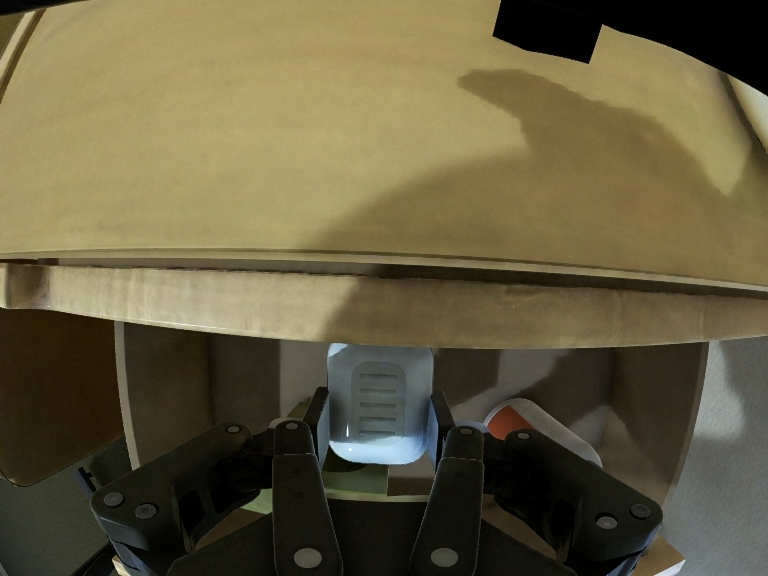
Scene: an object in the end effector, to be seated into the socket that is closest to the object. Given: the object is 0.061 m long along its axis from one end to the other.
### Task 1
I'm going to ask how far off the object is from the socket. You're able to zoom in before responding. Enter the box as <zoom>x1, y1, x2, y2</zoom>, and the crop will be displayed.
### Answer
<zoom>200, 216, 560, 576</zoom>
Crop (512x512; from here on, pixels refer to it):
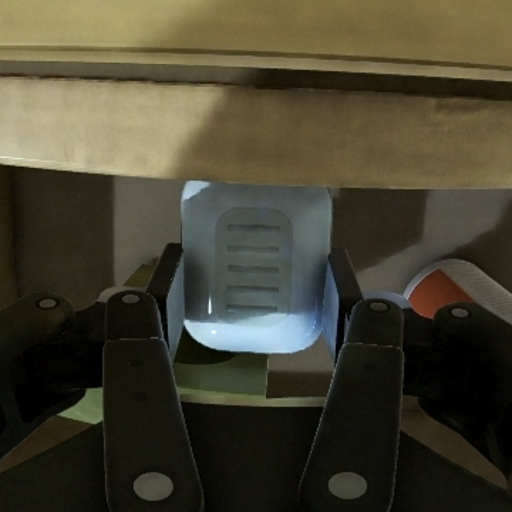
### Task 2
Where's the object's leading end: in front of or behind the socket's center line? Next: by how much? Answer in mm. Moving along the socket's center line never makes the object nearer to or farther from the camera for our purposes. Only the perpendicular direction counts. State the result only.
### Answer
In front, 9.3 mm
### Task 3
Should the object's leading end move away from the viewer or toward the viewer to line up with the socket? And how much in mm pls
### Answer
Away, 9.3 mm
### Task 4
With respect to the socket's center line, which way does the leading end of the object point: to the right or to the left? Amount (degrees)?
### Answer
Right, 1°
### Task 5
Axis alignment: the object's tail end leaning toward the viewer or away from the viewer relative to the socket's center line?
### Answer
Away
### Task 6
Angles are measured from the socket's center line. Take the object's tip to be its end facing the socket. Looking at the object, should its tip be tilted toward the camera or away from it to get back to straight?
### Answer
away
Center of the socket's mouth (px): (168, 343)
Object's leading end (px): (252, 350)
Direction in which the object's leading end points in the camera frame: [-0.03, 1.00, -0.08]
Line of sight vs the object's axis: 65°
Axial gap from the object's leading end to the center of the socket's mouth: 3.8 mm
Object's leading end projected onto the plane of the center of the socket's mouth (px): (252, 360)
